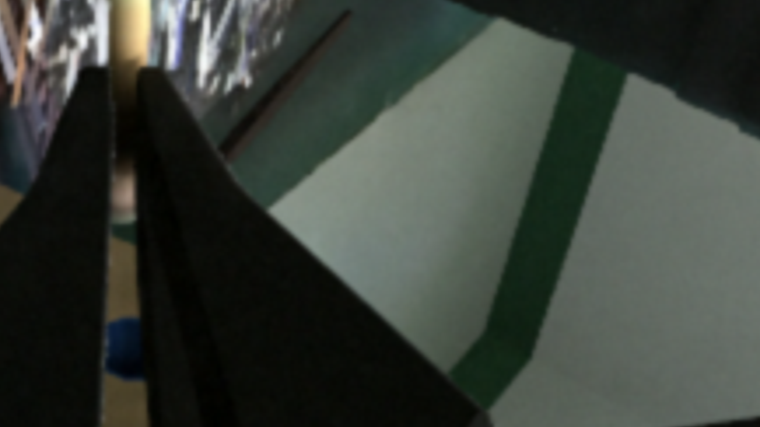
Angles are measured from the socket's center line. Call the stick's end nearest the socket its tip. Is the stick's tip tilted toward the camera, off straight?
Yes.
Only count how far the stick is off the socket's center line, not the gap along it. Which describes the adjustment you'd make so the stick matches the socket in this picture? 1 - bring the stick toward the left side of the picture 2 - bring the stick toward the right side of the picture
2
